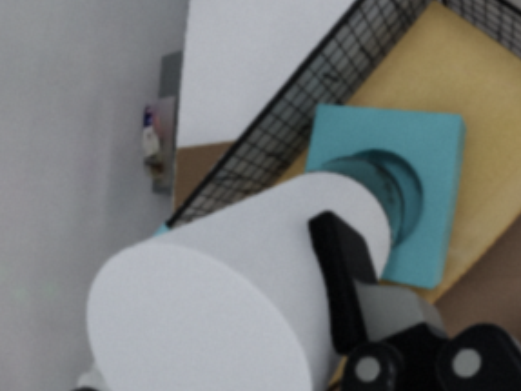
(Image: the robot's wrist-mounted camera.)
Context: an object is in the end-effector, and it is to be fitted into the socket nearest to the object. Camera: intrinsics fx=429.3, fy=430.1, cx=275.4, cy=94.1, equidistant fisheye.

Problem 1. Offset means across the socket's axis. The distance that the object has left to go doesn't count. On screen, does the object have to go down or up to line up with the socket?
Up

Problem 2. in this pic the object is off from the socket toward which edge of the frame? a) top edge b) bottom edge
b

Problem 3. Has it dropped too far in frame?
Yes

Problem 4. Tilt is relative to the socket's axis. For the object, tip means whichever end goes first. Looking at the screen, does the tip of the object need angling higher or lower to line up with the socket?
Lower

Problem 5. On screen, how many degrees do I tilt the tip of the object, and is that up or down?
12.9°, down

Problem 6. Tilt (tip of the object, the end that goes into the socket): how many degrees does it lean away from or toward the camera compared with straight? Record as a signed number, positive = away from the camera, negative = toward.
11.5°

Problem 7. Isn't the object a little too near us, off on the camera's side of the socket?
No
